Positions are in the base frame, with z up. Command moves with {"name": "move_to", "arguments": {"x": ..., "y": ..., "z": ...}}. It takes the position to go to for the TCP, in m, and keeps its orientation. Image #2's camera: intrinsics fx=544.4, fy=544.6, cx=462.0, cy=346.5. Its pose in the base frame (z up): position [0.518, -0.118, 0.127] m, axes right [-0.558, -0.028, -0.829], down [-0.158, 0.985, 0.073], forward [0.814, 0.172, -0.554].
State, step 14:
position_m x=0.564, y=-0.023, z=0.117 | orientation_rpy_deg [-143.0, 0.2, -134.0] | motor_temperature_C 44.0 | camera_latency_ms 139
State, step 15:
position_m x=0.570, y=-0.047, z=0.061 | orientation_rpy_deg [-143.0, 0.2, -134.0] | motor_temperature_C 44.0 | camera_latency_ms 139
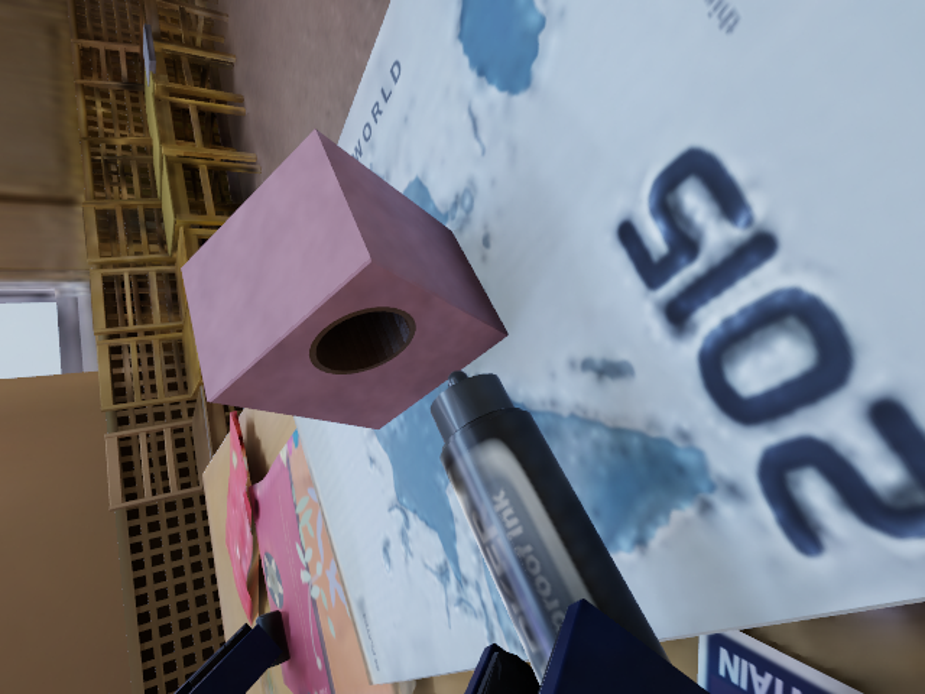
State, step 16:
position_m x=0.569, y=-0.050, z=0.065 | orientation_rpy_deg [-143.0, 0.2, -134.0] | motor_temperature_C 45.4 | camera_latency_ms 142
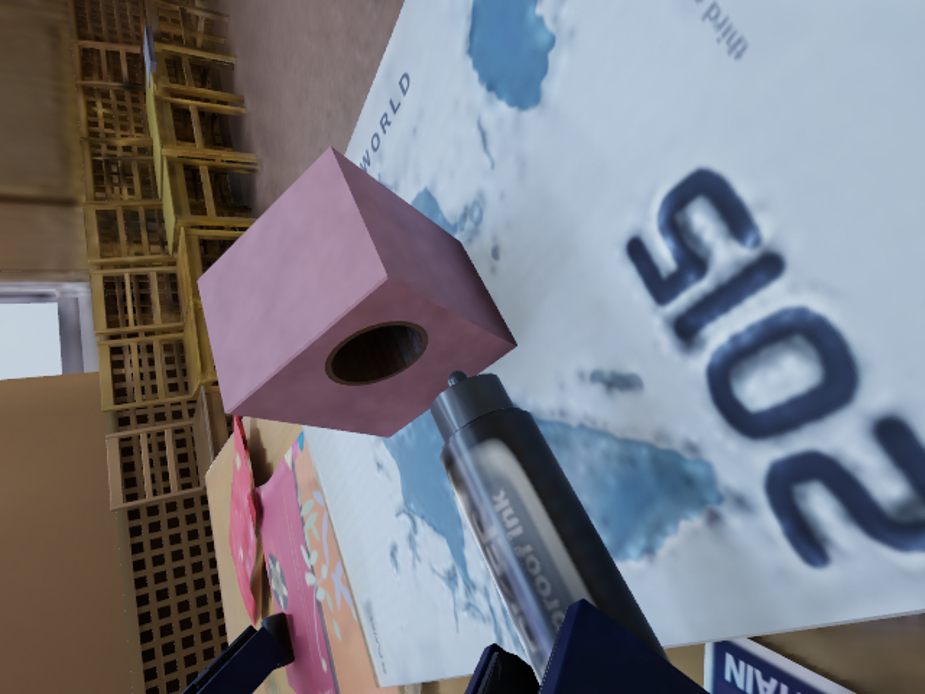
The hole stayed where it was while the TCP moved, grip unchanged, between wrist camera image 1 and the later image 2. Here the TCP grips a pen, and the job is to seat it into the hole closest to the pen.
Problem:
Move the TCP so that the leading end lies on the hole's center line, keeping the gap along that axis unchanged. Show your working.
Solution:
Now at x=0.569, y=-0.050, z=0.065
Move by x=0.008, y=0.008, z=0.009
x: 0.569 + 0.008 = 0.577
y: -0.050 + 0.008 = -0.042
z: 0.065 + 0.009 = 0.074
=> {"name": "move_to", "arguments": {"x": 0.577, "y": -0.042, "z": 0.074}}
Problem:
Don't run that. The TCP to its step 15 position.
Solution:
{"name": "move_to", "arguments": {"x": 0.570, "y": -0.047, "z": 0.061}}
